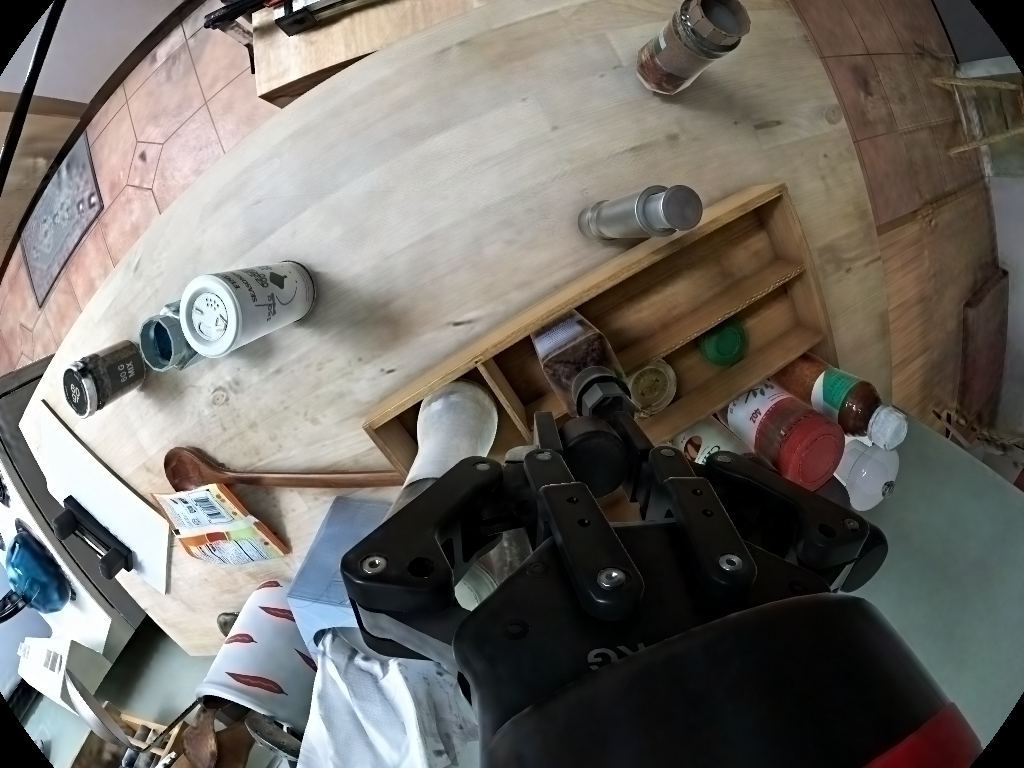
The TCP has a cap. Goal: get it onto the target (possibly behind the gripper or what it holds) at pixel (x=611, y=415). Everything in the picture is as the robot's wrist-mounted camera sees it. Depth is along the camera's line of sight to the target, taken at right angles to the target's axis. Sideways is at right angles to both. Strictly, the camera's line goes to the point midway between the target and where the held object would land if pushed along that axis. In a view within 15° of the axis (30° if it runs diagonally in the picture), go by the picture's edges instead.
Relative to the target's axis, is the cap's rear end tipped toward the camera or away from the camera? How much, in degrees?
Toward, 5 deg
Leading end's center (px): (584, 447)
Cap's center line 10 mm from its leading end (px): (589, 458)
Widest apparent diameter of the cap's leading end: 68 px
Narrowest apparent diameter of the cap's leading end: 61 px
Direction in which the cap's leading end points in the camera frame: [-0.03, -0.24, 0.97]
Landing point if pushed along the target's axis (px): (577, 429)
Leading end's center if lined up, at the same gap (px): (622, 432)
